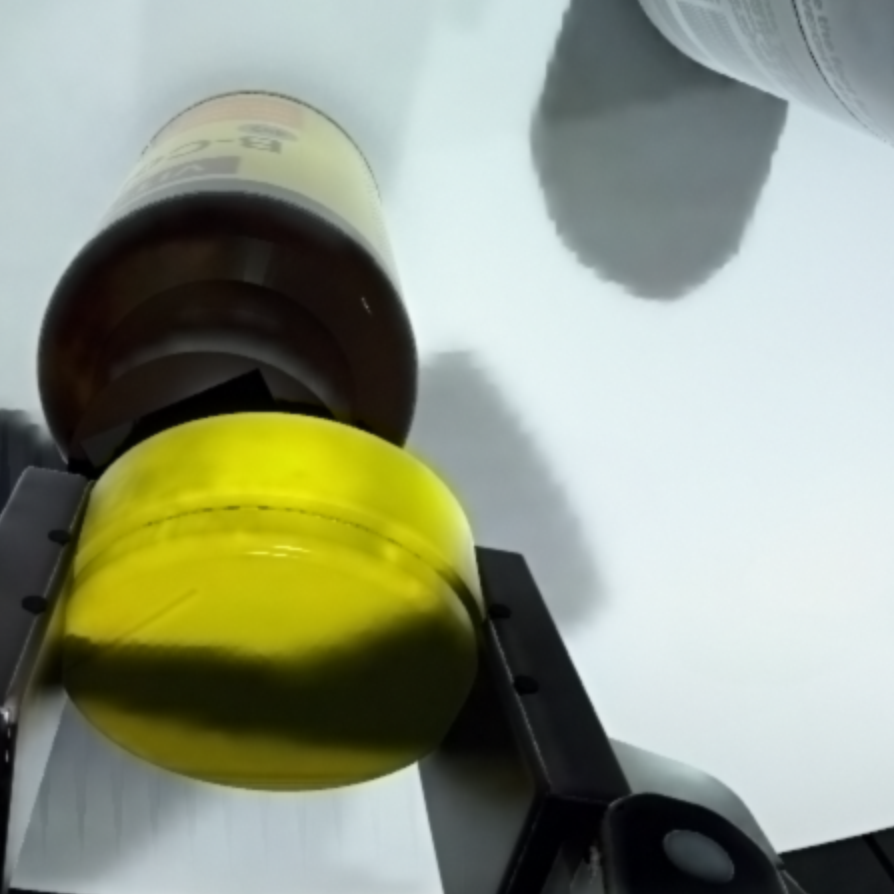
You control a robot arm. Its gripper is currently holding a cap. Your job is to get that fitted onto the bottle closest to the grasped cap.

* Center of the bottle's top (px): (211, 487)
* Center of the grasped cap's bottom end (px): (275, 566)
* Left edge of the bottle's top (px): (65, 472)
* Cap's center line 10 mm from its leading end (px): (267, 645)
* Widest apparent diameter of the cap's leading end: 397 px
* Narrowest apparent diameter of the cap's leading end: 267 px
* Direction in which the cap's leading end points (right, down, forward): [0.07, -0.73, 0.68]
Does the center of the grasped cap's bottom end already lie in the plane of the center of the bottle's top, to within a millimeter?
No
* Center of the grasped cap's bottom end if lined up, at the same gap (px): (203, 538)
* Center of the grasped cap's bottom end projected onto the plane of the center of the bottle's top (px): (277, 514)
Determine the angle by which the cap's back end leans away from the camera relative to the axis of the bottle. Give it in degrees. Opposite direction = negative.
14
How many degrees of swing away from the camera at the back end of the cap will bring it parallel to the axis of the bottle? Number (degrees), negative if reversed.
-14
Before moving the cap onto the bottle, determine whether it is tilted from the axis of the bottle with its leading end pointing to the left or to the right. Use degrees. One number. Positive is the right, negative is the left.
1
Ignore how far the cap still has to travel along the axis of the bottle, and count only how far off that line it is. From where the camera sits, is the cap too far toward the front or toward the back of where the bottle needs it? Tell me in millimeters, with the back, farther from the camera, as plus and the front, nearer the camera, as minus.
+2.4 mm
